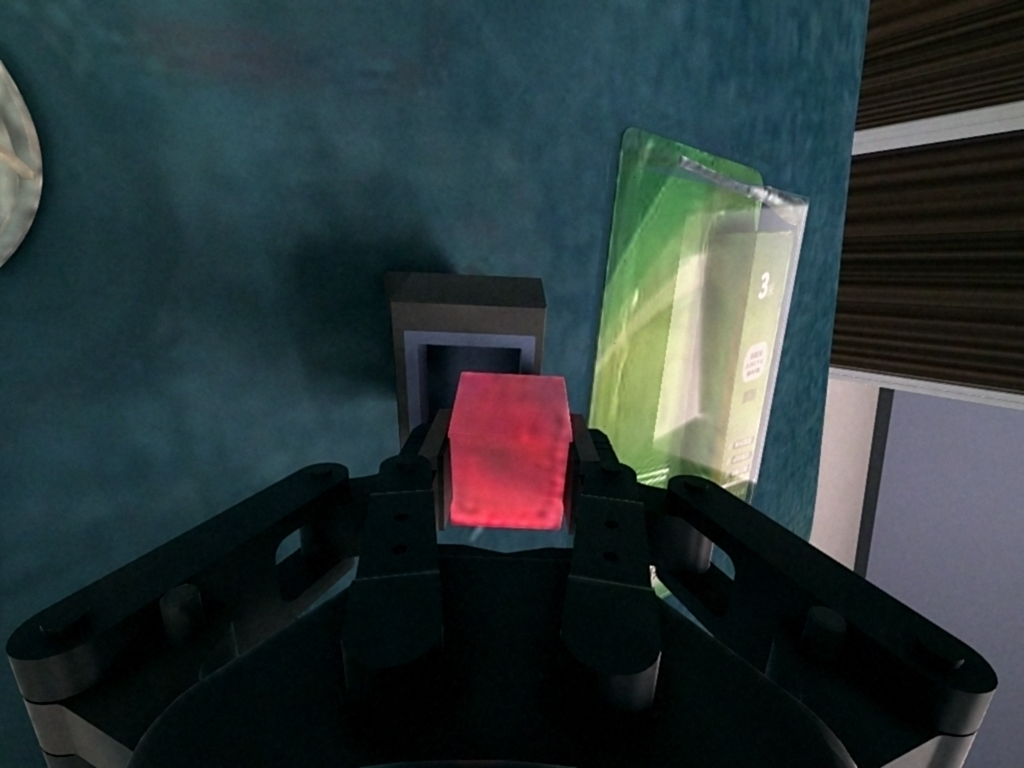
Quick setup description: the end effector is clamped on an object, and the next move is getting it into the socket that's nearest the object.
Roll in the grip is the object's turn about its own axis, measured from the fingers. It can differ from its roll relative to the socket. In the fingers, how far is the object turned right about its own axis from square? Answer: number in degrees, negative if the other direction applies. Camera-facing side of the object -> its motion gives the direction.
0.9
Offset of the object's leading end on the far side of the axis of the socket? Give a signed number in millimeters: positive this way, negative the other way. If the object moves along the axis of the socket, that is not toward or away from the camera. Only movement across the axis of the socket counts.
5
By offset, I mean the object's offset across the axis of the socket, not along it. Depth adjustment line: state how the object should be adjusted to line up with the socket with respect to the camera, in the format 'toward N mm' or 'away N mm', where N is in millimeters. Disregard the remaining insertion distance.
toward 5 mm
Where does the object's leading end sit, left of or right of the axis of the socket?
right
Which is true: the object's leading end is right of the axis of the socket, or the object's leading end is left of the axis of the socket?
right
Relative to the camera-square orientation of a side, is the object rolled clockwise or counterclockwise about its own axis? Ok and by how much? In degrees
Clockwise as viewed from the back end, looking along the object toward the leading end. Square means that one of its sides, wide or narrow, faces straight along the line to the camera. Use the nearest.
0.5° clockwise
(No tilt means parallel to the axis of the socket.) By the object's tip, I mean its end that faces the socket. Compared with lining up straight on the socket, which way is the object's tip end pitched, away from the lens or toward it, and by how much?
Toward the lens, 5.6°
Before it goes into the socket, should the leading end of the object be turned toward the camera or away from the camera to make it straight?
away
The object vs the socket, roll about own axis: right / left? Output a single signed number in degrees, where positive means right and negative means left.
0.1
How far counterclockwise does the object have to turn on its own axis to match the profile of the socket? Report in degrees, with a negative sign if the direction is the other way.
0.1
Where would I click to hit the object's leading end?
(510, 417)
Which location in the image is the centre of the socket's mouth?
(469, 395)
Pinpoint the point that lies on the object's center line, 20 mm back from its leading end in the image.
(509, 454)
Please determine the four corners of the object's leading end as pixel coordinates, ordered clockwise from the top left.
(461, 371), (564, 376), (554, 459), (462, 455)
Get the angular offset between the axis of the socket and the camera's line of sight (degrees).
27.7
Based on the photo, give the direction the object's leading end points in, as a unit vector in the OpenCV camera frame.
[0.02, -0.52, 0.85]
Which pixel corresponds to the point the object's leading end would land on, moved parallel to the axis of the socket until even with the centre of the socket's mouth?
(510, 410)
